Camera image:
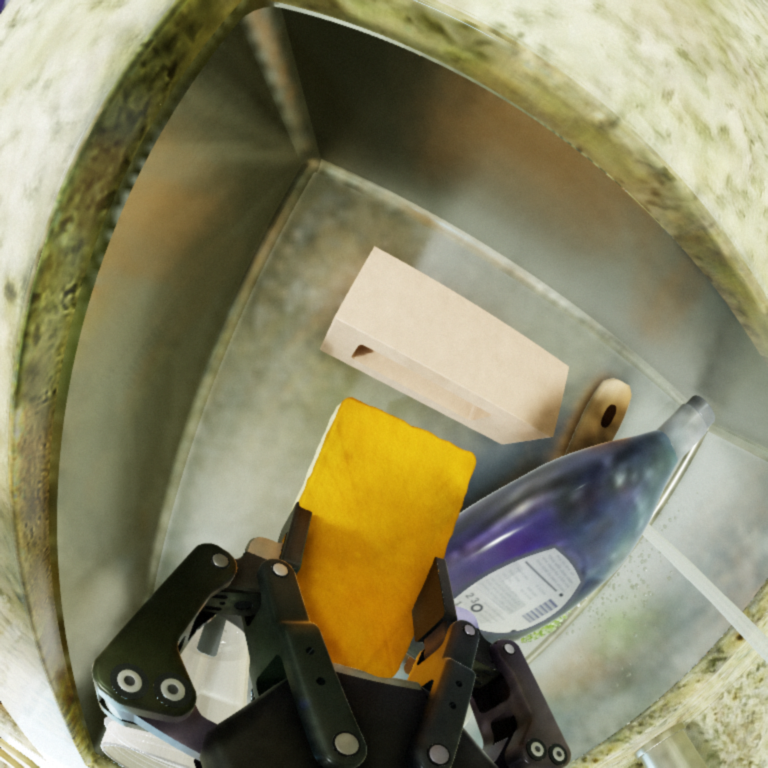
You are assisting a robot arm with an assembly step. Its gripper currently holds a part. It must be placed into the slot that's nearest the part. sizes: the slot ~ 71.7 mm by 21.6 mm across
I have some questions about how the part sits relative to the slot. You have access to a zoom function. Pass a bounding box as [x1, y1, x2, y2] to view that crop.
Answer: [230, 310, 640, 720]
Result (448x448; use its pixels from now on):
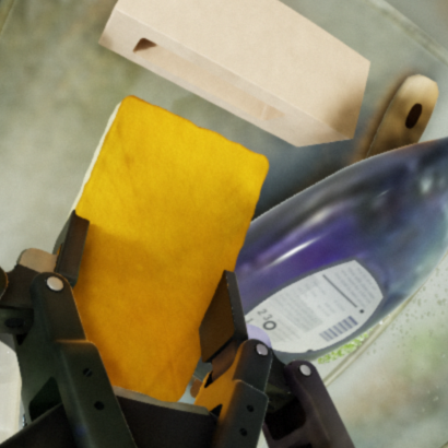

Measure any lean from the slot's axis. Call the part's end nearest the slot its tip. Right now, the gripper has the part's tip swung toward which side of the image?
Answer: Left

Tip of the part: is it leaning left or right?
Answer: Left.

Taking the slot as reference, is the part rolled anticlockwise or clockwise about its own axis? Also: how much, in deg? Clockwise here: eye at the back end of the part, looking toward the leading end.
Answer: Clockwise, 2°

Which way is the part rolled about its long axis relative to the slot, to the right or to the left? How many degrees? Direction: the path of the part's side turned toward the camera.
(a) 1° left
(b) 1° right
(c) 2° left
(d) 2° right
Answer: d

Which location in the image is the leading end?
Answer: [196, 128]

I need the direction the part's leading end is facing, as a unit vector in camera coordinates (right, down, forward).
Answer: [0.35, -0.87, 0.34]

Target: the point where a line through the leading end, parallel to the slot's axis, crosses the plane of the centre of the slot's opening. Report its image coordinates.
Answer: [213, 86]

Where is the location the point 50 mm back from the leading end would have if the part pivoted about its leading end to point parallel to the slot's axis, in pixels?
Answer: [150, 238]
